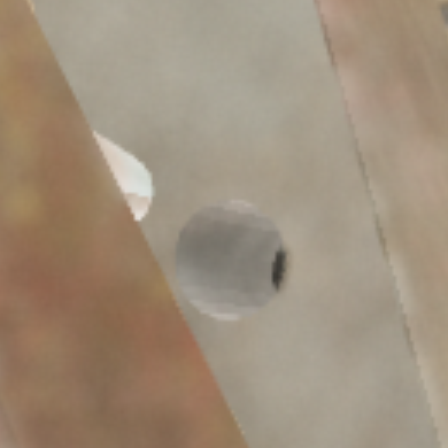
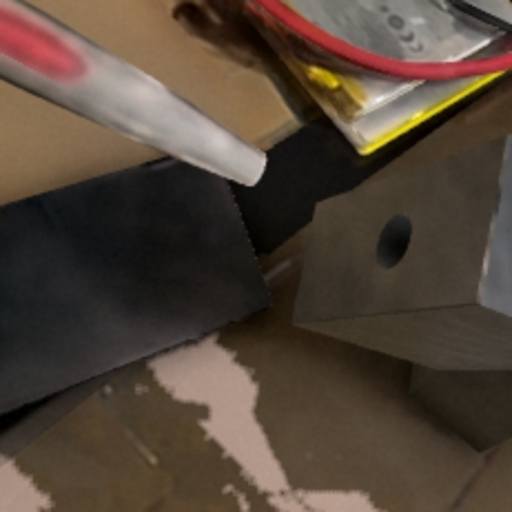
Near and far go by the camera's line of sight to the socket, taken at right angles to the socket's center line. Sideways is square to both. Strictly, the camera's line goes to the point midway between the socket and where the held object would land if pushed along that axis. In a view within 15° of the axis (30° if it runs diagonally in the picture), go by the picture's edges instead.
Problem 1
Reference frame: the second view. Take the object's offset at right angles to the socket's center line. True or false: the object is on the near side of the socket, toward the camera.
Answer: False
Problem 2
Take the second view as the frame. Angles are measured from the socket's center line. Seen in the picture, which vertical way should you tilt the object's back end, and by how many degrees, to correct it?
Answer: Down, 4.4°
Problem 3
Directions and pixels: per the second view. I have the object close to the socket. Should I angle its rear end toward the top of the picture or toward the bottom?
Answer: Bottom
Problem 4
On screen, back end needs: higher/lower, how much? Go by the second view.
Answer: Lower, 4.4°
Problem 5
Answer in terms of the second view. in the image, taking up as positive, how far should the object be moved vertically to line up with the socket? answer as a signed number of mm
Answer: -2 mm
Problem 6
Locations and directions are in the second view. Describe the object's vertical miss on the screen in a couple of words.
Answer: Too far up
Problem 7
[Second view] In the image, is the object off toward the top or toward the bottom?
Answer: Top
